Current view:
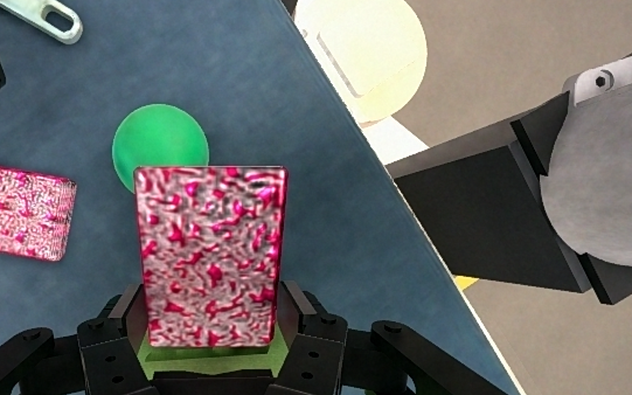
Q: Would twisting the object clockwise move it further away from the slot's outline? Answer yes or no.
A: Yes

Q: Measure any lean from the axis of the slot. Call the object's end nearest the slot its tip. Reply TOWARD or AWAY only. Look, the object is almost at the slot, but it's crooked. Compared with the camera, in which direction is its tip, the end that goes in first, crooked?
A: TOWARD

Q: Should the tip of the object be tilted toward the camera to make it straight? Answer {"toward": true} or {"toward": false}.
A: {"toward": false}

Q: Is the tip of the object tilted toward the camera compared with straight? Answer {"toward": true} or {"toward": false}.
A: {"toward": true}

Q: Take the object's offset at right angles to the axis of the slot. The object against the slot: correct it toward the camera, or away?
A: toward the camera

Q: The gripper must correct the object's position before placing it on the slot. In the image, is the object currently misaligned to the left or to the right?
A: To the right
